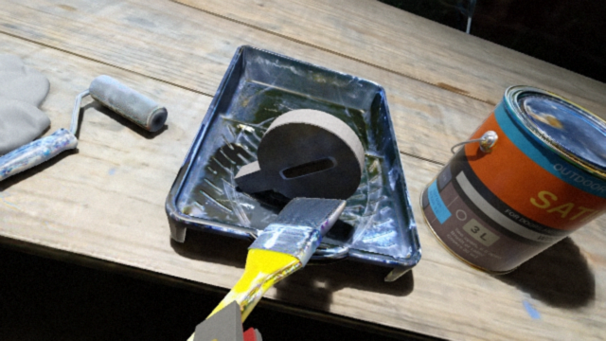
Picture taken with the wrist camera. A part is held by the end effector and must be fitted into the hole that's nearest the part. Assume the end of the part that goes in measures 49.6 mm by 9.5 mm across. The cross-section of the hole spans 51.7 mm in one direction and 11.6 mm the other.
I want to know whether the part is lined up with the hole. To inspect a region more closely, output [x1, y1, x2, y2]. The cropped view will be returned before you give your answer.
[110, 31, 420, 341]
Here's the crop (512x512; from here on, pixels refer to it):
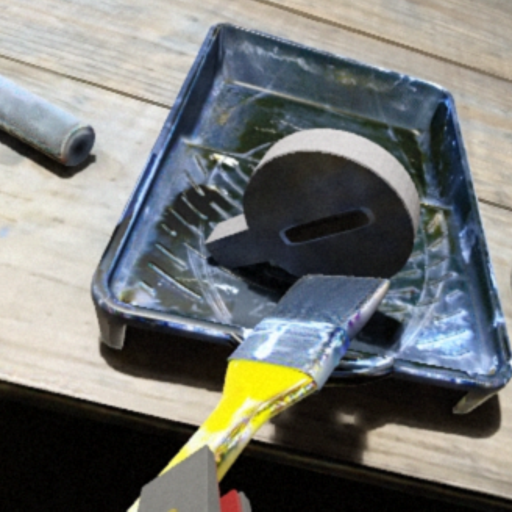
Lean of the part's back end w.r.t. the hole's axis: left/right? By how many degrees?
13 degrees left
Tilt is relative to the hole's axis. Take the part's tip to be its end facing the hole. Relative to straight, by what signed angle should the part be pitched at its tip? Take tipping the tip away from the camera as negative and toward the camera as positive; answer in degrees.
+3°
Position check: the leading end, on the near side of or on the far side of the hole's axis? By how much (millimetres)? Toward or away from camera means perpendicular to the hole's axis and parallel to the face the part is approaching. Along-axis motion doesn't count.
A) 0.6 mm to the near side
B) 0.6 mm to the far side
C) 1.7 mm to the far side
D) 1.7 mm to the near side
C
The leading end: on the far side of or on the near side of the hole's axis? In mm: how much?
1.7 mm to the far side
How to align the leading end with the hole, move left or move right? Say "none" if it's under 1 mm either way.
left
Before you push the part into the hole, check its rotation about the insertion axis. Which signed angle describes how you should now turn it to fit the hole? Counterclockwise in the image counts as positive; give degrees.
+9°
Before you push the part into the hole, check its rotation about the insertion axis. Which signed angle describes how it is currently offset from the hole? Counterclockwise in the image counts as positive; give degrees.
-9°
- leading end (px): (346, 279)
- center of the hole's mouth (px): (324, 227)
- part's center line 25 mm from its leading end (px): (321, 310)
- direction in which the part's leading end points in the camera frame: [0.49, -0.50, 0.72]
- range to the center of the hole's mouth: 27.1 cm
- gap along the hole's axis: 27.1 mm
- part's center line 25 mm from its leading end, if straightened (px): (332, 317)
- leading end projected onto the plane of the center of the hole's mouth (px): (358, 243)
